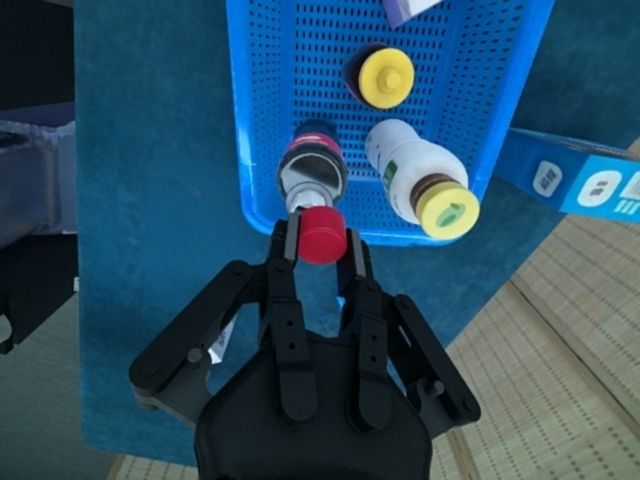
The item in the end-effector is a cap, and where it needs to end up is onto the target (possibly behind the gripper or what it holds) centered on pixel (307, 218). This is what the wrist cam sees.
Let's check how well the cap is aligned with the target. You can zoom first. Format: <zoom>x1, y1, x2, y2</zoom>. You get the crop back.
<zoom>280, 160, 380, 260</zoom>
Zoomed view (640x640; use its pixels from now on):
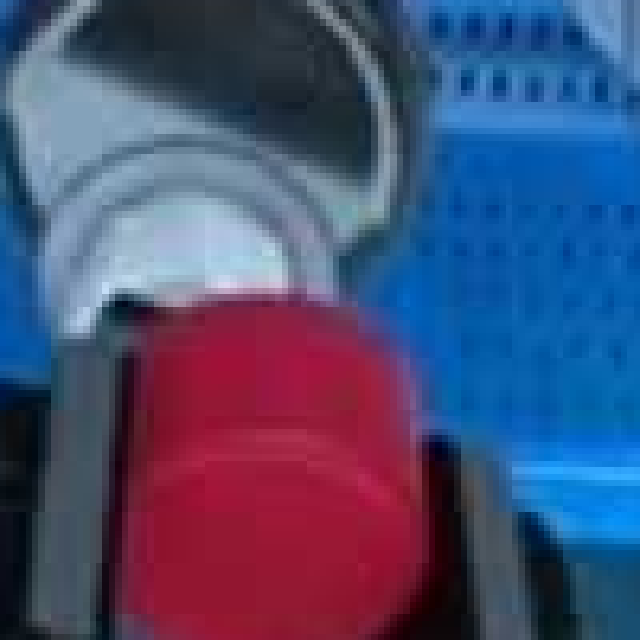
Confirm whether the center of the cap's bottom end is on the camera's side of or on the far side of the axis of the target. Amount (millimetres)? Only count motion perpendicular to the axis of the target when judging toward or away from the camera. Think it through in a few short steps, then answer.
Leading end at [260, 414], target at [177, 374]
Gap along the axis ≈ 9.8 mm
Pushed straight on, it lands at [261, 370]
Its miss has a component of 9.9 px towards the camera
Scale that way ≈ 8.9 px/mm
Offset = 9.9 / 8.9 = 1.1 mm
Answer: camera's side, 1.1 mm
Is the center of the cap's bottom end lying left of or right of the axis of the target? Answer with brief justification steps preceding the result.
Leading end at [260, 414], target at [177, 374]
Gap along the axis ≈ 9.8 mm
Pushed straight on, it lands at [261, 370]
Its miss has a component of 82.7 px right
Scale that way ≈ 9.89 px/mm
Offset = 82.7 / 9.89 = 8.4 mm
Answer: right
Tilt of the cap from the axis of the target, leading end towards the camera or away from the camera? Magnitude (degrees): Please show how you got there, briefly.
If it were straight, the cap would be seen about 27° from end-on
It's seen about 42° from end-on
Its back end leans 42 - 27 = 15° away from the camera, so its leading end points towards the camera
Answer: towards, 15°
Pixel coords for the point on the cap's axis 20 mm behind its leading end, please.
[260, 564]
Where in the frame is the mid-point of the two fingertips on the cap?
[252, 504]
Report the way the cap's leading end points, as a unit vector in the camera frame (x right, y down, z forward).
[0.00, -0.70, 0.71]
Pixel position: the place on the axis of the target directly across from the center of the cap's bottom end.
[173, 419]
